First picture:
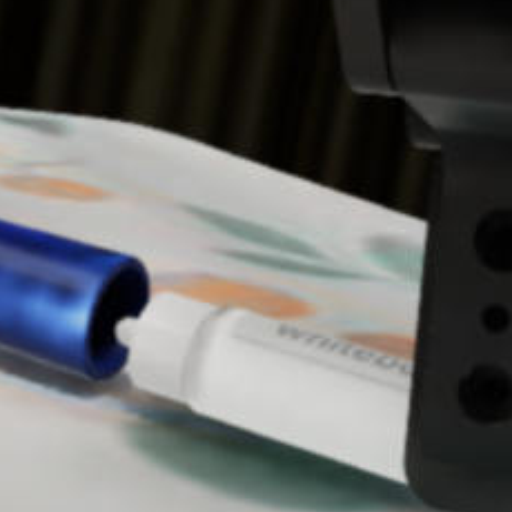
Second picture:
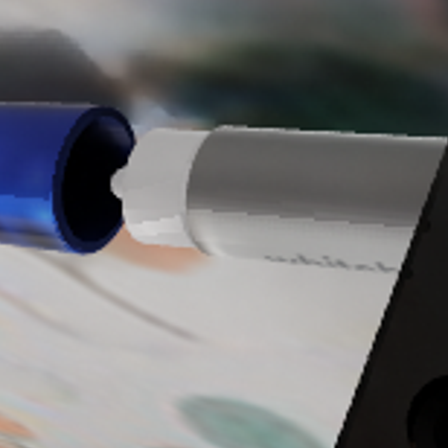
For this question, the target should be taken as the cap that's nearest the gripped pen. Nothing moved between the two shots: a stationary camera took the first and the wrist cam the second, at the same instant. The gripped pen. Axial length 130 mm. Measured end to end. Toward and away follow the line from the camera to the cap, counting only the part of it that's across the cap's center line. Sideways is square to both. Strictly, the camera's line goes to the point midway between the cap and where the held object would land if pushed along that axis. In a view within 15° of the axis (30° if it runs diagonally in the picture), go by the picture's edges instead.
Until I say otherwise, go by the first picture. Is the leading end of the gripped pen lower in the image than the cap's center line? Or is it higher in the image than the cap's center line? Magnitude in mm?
0.9 mm lower
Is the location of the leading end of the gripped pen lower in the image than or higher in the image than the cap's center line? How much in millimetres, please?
0.9 mm lower
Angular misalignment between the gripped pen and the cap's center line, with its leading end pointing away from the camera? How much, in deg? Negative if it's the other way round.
0.2
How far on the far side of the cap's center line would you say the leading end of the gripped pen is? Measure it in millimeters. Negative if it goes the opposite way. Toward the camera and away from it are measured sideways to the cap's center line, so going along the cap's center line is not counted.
-1.4
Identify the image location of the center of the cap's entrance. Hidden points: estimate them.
(118, 320)
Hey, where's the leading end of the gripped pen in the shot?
(117, 327)
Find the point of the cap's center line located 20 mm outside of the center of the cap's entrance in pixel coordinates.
(260, 364)
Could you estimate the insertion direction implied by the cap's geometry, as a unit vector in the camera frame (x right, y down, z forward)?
[-0.84, -0.30, 0.45]
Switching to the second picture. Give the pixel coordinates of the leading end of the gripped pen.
(113, 182)
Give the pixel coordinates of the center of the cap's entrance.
(99, 178)
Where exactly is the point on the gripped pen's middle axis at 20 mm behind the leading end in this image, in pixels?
(267, 194)
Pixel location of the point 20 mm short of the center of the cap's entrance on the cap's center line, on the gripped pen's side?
(253, 190)
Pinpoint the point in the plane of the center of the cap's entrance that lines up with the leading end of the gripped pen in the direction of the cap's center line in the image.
(107, 181)
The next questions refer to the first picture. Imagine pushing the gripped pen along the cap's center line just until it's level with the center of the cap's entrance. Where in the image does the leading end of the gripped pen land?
(111, 325)
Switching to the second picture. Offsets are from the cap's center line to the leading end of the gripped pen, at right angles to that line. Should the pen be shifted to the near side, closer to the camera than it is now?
Yes
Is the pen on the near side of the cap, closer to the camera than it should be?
No
